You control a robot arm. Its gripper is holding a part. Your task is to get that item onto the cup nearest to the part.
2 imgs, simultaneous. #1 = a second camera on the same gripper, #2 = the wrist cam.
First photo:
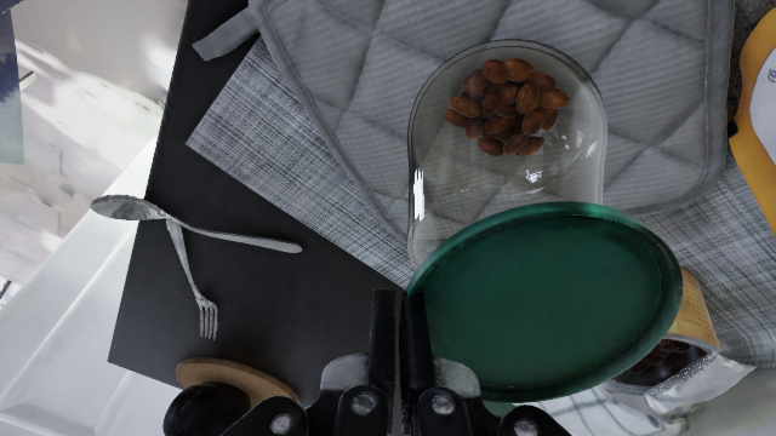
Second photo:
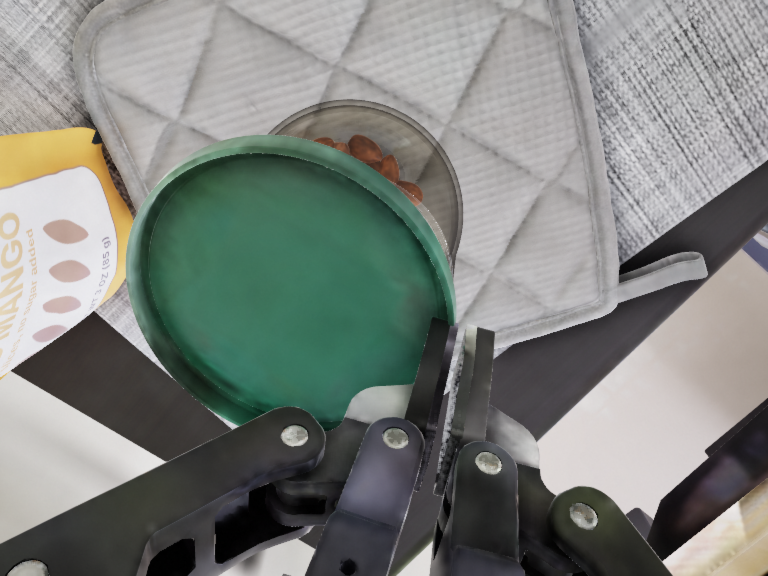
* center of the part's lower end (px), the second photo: (290, 301)
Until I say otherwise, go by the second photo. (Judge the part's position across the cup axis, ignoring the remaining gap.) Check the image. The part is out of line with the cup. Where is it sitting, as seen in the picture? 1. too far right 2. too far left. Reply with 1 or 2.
2
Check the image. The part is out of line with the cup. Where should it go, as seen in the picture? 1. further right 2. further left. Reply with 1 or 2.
1
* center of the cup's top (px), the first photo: (499, 256)
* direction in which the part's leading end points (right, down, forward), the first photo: [-0.01, -0.60, 0.80]
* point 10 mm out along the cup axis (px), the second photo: (335, 295)
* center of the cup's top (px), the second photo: (338, 282)
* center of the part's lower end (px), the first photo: (532, 311)
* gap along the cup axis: 21 mm
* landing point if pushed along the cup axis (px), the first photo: (530, 262)
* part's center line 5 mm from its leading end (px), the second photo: (284, 311)
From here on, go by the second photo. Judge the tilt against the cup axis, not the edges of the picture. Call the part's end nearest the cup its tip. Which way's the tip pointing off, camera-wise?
Toward the camera.
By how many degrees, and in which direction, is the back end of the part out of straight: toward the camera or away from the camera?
12°, away from the camera
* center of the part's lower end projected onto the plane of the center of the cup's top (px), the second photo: (300, 273)
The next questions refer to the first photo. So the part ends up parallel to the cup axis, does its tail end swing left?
yes
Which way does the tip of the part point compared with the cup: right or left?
Left
